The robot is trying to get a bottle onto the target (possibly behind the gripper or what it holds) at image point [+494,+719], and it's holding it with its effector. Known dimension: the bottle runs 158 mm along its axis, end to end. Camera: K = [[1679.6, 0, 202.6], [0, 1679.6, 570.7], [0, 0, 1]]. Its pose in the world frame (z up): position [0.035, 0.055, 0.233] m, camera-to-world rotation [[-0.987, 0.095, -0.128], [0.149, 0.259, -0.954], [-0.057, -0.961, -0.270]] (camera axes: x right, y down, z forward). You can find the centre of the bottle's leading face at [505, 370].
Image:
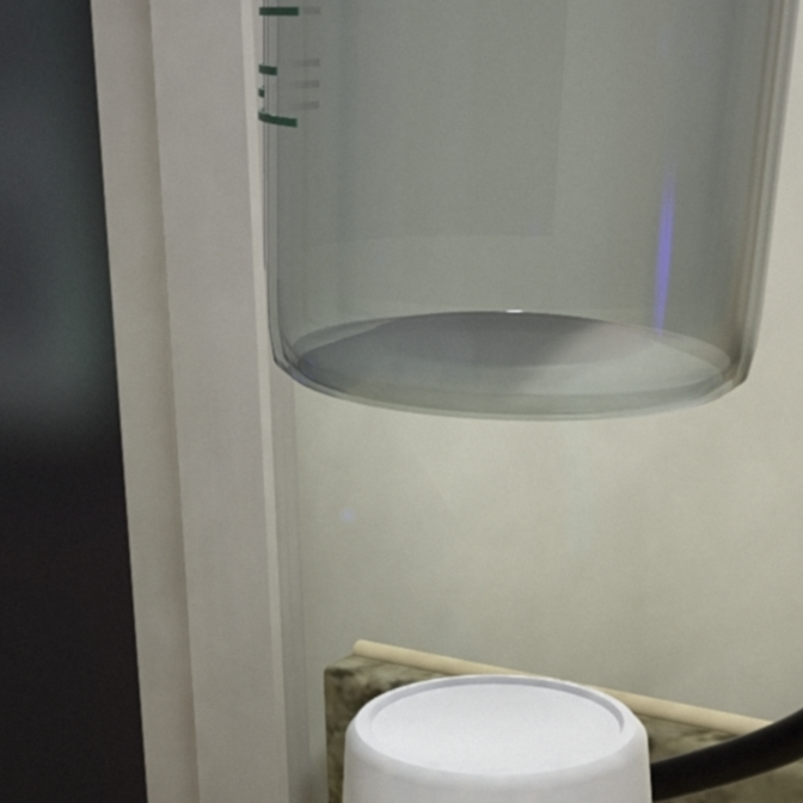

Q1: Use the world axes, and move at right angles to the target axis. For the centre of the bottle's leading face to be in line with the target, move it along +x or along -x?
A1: +x
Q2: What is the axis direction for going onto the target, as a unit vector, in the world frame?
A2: [0.00, 0.00, -1.00]
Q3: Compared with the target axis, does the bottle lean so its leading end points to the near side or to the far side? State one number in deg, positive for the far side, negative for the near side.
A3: 2
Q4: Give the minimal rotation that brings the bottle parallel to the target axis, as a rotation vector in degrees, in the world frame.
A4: [3, 3, 0]
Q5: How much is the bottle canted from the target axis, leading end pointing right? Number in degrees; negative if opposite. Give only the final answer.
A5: -4
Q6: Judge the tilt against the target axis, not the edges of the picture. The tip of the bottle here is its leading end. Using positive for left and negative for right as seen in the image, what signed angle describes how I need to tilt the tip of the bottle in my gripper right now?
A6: -4°
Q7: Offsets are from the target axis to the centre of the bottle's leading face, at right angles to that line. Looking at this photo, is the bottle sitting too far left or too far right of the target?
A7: It's sitting too far right.
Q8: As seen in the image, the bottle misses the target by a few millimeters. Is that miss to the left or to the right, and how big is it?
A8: To the right, 1.6 mm
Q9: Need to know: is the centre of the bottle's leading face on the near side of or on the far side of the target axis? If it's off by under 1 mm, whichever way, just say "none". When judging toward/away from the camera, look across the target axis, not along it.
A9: Far side
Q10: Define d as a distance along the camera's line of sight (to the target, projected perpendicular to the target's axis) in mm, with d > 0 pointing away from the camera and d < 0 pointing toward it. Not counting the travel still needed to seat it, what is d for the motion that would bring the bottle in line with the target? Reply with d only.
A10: -15.9
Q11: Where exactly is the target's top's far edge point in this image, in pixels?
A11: [494, 671]
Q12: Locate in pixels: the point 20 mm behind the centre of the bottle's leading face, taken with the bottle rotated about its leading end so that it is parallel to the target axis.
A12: [504, 196]
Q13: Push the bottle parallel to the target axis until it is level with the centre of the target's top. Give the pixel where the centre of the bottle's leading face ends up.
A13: [508, 673]
